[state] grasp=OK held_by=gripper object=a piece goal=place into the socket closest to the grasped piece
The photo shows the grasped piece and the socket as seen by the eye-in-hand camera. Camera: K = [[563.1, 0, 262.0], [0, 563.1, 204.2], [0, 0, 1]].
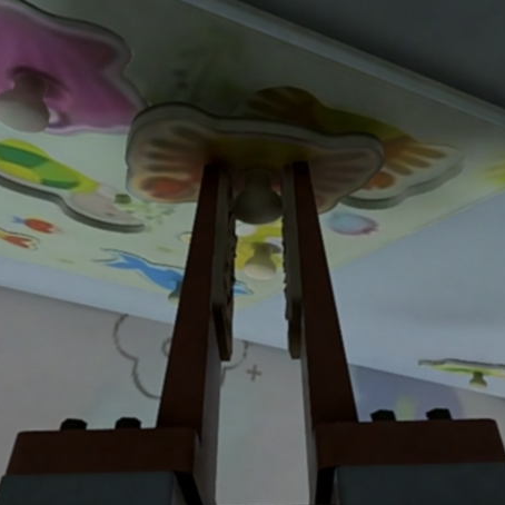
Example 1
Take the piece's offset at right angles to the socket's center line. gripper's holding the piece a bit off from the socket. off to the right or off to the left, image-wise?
to the left
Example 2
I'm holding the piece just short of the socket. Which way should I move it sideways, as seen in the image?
Right.
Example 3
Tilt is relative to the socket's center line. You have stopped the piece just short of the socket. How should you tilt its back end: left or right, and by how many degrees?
Left, 9°
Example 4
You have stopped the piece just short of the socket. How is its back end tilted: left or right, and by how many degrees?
Right, 9°
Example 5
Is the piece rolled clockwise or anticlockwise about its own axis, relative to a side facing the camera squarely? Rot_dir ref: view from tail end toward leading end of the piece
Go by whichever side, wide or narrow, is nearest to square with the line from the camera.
clockwise
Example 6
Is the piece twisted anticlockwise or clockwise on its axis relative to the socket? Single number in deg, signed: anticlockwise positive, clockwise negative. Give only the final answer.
+6
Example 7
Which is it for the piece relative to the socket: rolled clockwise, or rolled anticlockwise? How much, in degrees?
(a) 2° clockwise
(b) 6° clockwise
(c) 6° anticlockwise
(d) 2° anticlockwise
c
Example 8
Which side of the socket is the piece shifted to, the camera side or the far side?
The camera side, 4 mm.
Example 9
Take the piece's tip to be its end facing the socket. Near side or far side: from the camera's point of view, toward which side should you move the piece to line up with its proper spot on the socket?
Far side
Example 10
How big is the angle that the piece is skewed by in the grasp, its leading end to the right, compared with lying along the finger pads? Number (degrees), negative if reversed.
0
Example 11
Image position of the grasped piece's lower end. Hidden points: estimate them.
(249, 163)
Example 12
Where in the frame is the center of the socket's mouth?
(333, 159)
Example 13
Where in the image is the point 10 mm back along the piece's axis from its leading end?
(249, 200)
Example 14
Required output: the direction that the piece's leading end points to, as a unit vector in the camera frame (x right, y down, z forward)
[-0.02, -0.92, 0.39]
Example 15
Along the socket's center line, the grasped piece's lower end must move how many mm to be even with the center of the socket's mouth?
7 mm
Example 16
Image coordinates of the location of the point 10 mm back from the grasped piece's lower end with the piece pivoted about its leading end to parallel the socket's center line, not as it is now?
(242, 200)
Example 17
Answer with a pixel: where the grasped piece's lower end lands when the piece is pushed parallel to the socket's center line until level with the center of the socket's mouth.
(252, 140)
